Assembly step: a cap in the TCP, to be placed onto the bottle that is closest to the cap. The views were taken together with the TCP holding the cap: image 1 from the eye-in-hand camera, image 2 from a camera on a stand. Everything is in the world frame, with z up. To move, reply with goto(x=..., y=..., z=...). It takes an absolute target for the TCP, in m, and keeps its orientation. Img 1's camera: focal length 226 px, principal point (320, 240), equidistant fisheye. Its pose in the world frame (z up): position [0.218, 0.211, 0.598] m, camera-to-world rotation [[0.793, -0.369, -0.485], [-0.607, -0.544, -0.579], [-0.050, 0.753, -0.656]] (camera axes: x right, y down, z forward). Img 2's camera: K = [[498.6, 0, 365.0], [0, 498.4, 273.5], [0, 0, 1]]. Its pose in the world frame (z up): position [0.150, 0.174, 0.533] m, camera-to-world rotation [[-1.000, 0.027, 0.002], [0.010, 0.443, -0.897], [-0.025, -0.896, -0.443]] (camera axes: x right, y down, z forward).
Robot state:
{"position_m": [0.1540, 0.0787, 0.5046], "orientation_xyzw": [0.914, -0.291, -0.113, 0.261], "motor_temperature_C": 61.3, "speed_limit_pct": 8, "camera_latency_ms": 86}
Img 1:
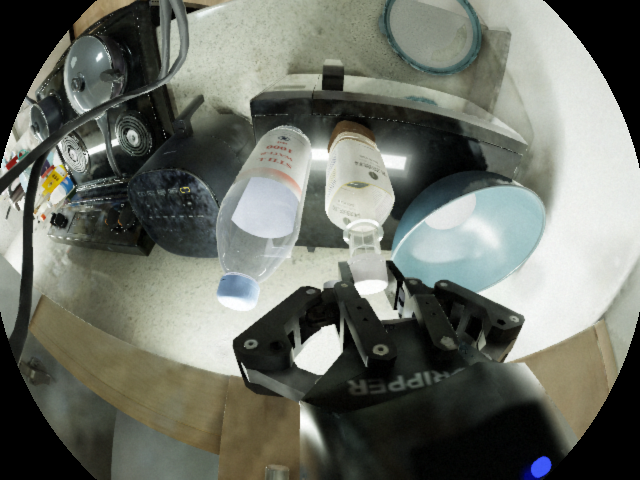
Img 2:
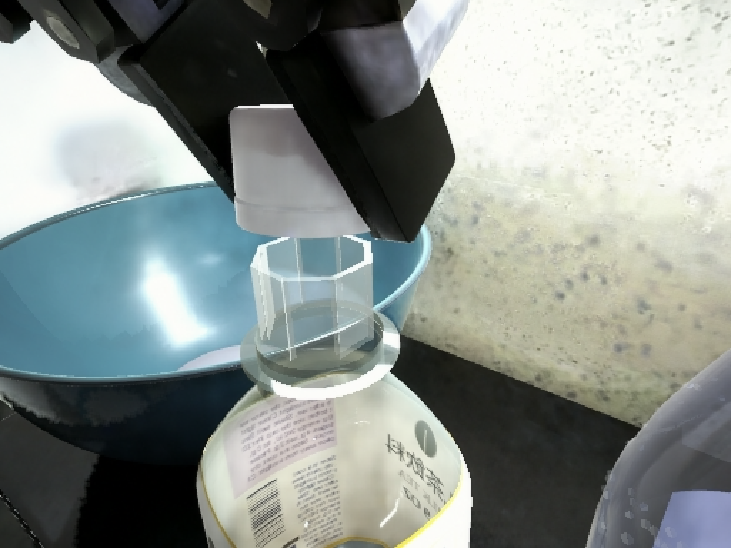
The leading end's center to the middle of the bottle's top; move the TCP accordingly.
goto(x=0.1550, y=0.0804, z=0.4981)
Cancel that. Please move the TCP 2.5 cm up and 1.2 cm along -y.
goto(x=0.1540, y=0.0667, z=0.5296)
